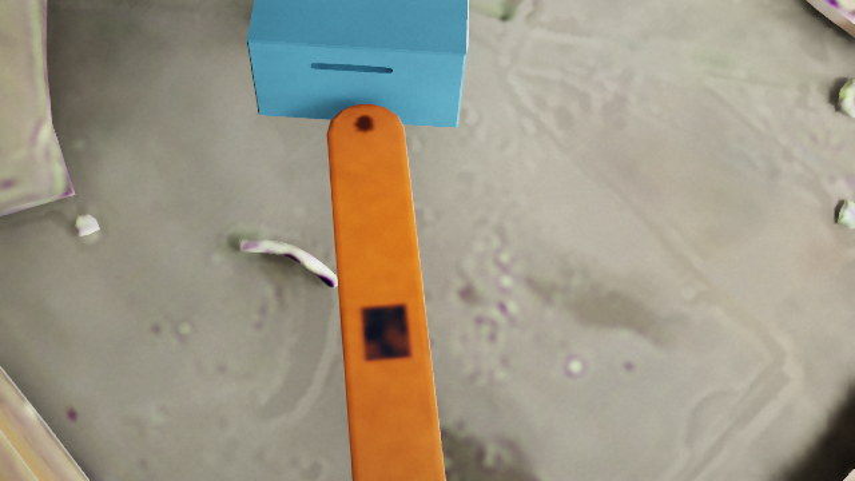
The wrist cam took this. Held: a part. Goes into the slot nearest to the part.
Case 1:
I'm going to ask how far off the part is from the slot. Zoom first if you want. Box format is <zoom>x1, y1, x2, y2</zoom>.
<zoom>120, 40, 450, 370</zoom>
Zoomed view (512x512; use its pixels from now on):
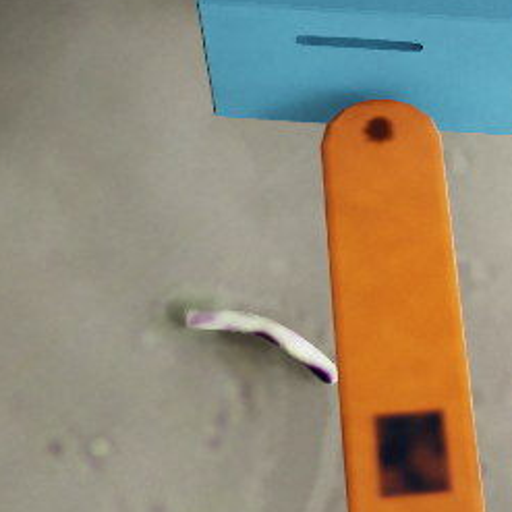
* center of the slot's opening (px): (357, 43)
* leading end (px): (376, 100)
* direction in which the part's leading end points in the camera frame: [-0.11, -0.88, 0.46]
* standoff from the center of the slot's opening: 1.4 mm
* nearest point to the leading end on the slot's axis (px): (356, 52)
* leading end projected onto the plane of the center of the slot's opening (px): (377, 91)
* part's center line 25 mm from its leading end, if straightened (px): (359, 268)

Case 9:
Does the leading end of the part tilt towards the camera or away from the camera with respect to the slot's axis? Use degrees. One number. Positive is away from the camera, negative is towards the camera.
-3

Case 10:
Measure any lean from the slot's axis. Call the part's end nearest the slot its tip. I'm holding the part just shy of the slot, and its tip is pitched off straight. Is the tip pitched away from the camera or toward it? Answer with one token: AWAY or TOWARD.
TOWARD

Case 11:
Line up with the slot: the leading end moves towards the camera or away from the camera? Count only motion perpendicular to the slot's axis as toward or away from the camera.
towards

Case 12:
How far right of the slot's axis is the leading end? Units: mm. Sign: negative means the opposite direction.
+3.0

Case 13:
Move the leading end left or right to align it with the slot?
left
